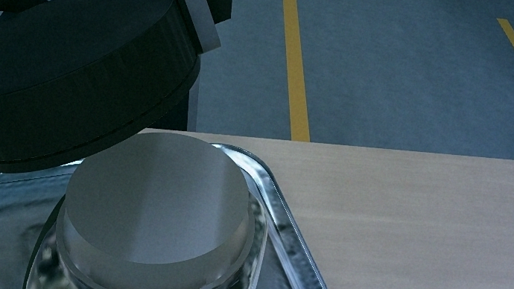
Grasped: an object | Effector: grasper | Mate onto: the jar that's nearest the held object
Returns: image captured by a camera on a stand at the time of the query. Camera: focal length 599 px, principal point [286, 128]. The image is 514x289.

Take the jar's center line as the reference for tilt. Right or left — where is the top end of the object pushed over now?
It is pushed over to the left.
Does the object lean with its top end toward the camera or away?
away
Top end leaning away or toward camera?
away
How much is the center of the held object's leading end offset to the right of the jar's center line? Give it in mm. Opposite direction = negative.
-19
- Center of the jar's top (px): [159, 190]
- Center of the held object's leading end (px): [87, 97]
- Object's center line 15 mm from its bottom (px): [61, 47]
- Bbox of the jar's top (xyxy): [64, 132, 249, 264]
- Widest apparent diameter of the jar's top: 185 px
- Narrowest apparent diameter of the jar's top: 132 px
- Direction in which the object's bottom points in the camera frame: [0.25, 0.81, 0.53]
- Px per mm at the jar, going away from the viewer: 2.4
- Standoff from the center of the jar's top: 35 mm
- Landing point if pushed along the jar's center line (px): [93, 189]
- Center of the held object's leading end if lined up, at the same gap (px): [161, 101]
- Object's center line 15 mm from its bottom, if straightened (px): [83, 50]
